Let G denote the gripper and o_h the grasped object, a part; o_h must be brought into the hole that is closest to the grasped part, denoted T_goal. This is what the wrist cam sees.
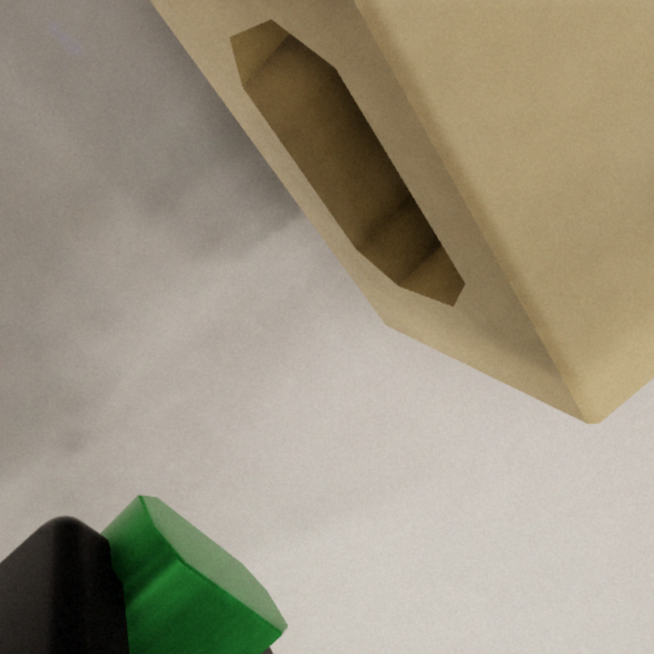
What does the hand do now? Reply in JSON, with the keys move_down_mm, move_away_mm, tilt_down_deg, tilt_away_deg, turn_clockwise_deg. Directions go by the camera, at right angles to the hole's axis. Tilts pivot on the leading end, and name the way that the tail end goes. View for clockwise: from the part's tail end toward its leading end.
{"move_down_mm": -15.5, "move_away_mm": -9.7, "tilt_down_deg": -1, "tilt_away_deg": 0, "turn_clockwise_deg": 0}
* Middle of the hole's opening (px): (347, 179)
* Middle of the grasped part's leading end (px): (218, 562)
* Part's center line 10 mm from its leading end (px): (148, 629)
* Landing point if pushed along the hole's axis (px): (454, 344)
